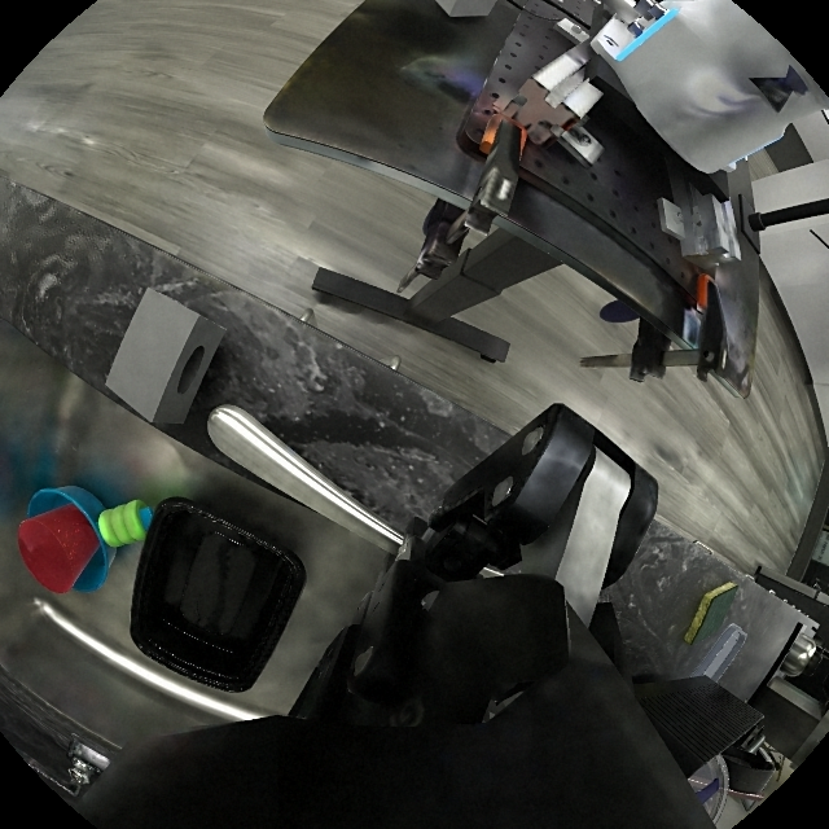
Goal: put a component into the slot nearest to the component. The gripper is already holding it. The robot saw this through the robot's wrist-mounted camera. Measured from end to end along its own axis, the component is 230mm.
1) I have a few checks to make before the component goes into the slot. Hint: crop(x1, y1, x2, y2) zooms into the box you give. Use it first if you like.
crop(150, 310, 370, 530)
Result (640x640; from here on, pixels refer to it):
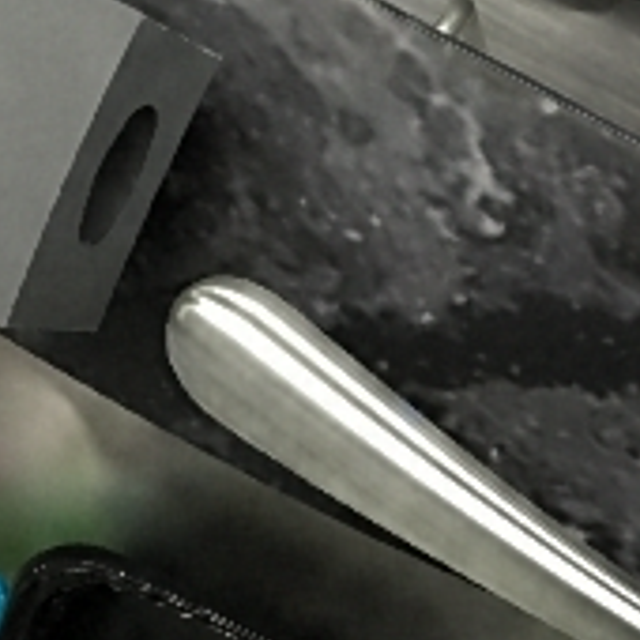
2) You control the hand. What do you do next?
Swing the component's rear end 5° toward the top of the picture and 7° toward the viewer, pivoting on its leading end. Move the component 11 mm toward the top of the picture and 11 mm toward the viewer. Then slide it straight in.
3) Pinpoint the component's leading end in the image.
(175, 302)
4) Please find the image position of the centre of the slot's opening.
(117, 176)
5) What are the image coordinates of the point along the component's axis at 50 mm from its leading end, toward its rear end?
(444, 501)
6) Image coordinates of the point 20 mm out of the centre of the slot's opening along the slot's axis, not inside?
(215, 236)
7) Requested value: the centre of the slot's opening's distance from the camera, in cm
15.9 cm
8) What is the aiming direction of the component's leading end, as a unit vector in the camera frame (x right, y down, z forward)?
[-0.83, -0.55, -0.06]
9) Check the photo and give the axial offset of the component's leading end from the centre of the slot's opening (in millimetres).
13 mm
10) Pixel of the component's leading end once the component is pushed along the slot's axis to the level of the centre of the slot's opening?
(116, 263)
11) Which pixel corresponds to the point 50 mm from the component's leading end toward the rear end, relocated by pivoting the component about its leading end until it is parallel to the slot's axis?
(453, 471)
